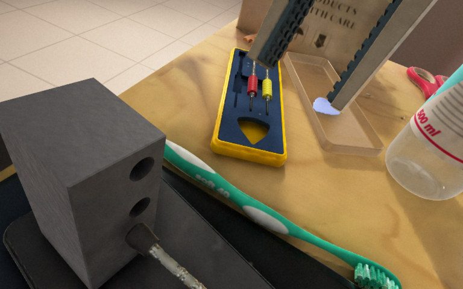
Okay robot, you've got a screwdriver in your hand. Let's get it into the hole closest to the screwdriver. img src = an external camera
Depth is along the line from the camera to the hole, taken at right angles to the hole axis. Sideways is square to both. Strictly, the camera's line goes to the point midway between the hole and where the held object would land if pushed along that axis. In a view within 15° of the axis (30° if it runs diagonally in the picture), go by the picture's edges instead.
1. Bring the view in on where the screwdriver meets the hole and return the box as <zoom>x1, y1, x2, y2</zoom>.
<zoom>50, 139, 200, 289</zoom>
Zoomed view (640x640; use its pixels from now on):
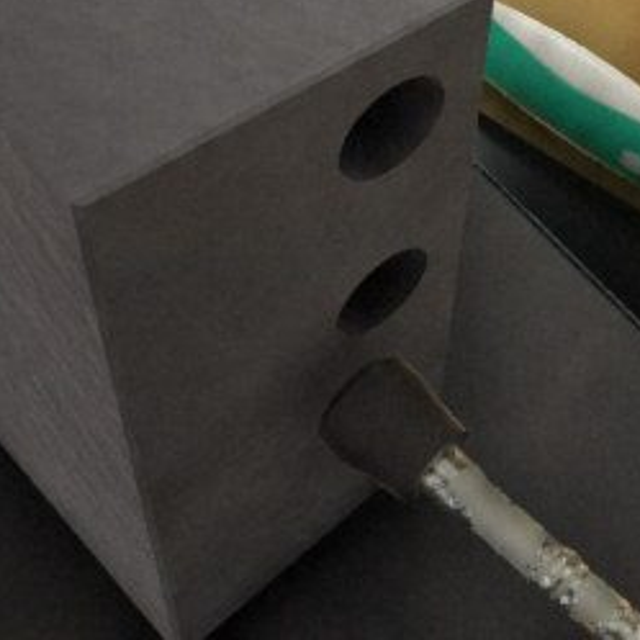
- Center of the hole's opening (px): (383, 292)
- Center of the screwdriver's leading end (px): (353, 392)
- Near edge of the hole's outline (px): (368, 274)
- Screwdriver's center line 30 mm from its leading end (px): (614, 623)
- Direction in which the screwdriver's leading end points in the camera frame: [-0.79, -0.58, 0.19]
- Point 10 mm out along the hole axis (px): (458, 363)
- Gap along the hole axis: 5 mm
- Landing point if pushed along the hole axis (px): (319, 358)

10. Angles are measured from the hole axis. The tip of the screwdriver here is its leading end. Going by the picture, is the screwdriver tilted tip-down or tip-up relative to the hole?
tip-down

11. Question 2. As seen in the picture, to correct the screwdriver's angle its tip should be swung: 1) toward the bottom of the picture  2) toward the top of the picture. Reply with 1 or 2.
2

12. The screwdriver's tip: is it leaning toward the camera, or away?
toward

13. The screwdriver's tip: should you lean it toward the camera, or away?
away
